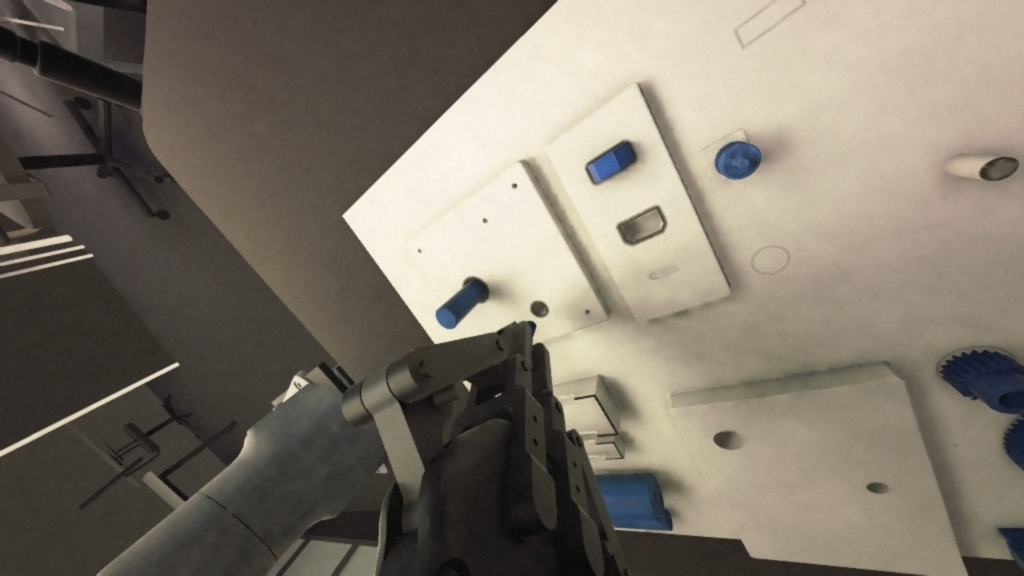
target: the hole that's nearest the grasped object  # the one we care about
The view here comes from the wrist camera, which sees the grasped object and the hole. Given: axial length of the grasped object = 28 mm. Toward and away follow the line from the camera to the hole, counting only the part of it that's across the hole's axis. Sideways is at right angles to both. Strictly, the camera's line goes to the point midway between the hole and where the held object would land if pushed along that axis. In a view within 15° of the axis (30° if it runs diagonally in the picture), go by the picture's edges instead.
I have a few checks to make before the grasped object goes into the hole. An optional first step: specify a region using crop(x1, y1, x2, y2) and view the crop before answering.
crop(490, 270, 590, 370)
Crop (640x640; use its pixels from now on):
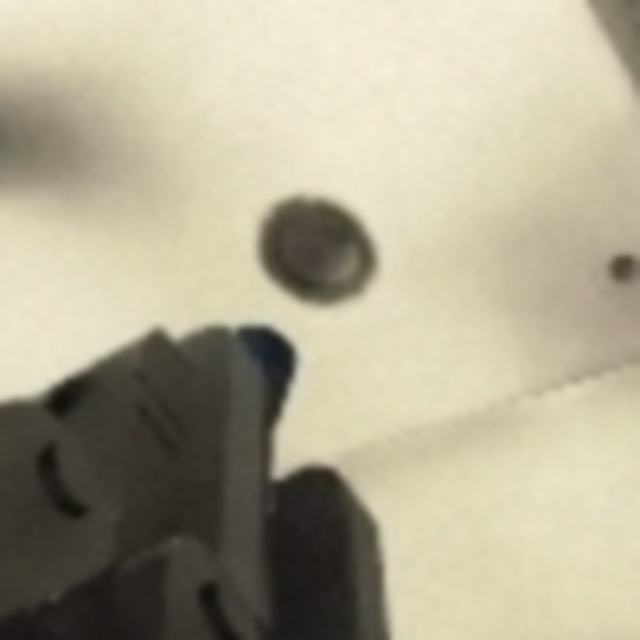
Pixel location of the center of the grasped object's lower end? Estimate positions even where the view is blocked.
(260, 354)
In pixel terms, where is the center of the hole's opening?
(316, 252)
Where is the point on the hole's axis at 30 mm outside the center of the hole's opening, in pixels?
(223, 409)
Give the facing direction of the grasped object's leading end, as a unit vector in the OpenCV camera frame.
[0.27, -0.47, 0.84]
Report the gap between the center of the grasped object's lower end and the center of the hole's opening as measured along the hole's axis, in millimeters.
17.7 mm
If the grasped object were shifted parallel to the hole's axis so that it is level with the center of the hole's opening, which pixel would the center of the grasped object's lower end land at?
(312, 265)
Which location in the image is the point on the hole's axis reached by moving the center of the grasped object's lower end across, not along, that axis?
(264, 340)
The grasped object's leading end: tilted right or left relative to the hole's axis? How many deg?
Unclear from this view: probably between 10 degrees left and 25 degrees right. I'd look again from closer, or from another side.
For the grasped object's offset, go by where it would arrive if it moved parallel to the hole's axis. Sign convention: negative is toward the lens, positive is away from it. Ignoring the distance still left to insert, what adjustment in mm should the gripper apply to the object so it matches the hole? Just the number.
-1.7
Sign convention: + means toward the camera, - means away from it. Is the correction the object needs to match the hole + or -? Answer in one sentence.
The correction is +.
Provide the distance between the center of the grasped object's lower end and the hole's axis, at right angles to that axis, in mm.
1.7 mm
